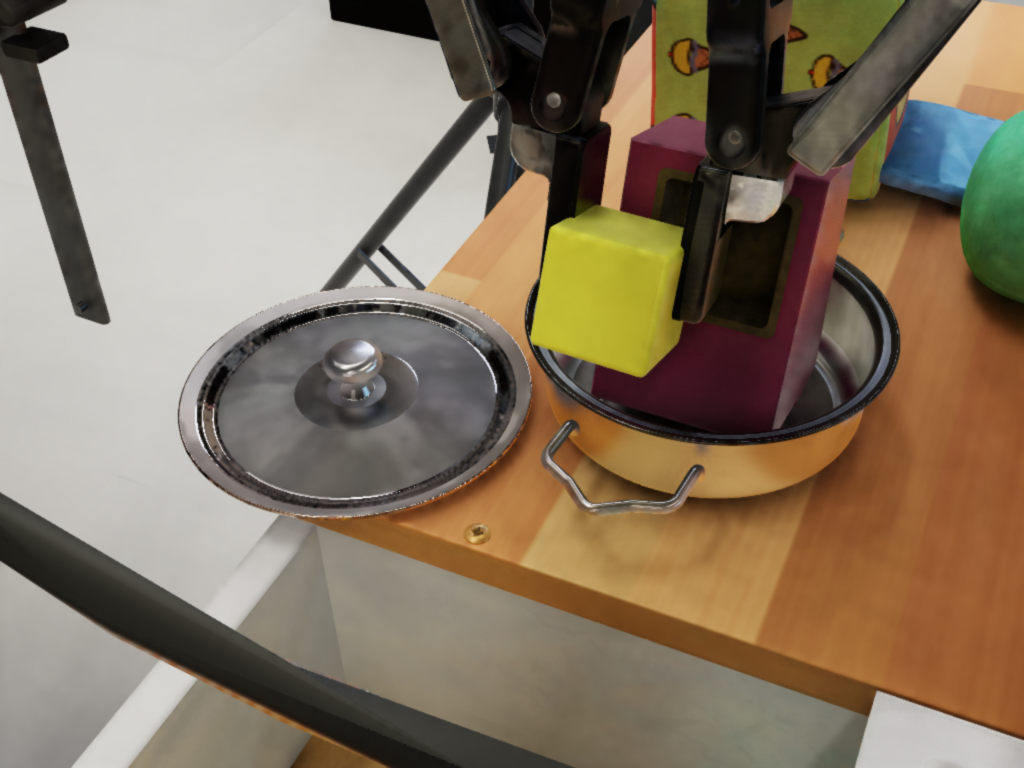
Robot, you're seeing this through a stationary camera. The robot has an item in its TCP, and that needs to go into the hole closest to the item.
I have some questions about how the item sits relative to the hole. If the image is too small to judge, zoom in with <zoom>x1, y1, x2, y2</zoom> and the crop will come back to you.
<zoom>440, 0, 870, 430</zoom>
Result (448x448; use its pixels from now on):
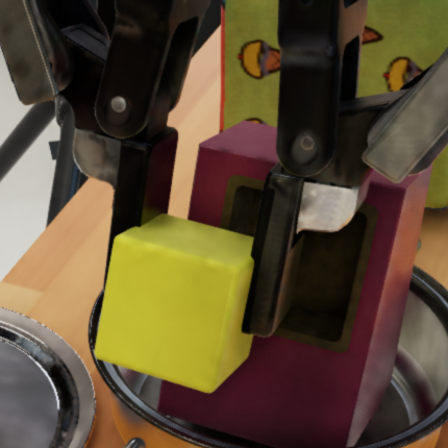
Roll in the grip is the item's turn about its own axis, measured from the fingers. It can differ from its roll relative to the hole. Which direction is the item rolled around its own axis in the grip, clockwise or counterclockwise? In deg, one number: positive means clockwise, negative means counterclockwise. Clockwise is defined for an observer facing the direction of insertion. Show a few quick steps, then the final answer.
Across its leading end, its midline runs from (147, 269) to (262, 301)
Square in the fingers, that would run from (147, 270) to (262, 300)
So it's rolled about 1° clockwise
Final answer: 1
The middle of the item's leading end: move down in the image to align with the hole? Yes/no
no
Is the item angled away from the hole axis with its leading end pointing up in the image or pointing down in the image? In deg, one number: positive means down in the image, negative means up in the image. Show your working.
Leading end at (204, 285)
20 mm back along its center line: (176, 305)
If it were straight, that would be at (174, 309)
The difference has a component of 3.8 px up in the image
At about 4.25 px/mm, that's 3.8 / 4.25 = 0.9 mm
Its rear end leans asin(0.9 / 20) = 3° that way, so its leading end points down in the image
Final answer: 3
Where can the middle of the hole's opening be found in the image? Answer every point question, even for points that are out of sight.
(288, 264)
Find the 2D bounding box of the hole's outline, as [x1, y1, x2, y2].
[214, 184, 368, 343]
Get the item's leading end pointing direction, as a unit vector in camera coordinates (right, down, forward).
[0.40, -0.31, 0.86]
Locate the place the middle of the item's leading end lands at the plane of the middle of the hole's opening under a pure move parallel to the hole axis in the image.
(216, 275)
